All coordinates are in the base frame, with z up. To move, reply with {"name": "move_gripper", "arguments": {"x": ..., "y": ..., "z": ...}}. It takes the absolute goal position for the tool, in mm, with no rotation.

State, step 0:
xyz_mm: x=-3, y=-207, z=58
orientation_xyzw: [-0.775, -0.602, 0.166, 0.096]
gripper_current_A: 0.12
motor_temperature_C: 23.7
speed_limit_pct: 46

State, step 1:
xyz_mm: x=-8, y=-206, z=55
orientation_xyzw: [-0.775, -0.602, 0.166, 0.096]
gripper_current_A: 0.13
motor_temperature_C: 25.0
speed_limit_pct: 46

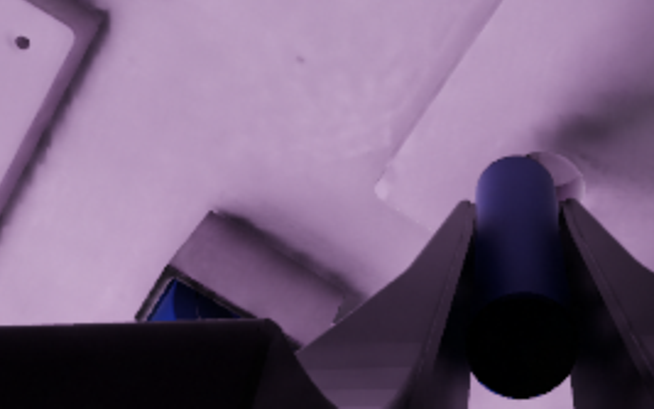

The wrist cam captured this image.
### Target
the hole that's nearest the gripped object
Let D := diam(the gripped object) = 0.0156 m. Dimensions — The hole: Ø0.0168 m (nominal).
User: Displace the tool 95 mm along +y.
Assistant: {"name": "move_gripper", "arguments": {"x": -8, "y": -111, "z": 55}}
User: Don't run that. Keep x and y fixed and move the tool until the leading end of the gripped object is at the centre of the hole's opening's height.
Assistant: {"name": "move_gripper", "arguments": {"x": -8, "y": -206, "z": 40}}
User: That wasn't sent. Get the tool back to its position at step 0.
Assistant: {"name": "move_gripper", "arguments": {"x": -3, "y": -207, "z": 58}}
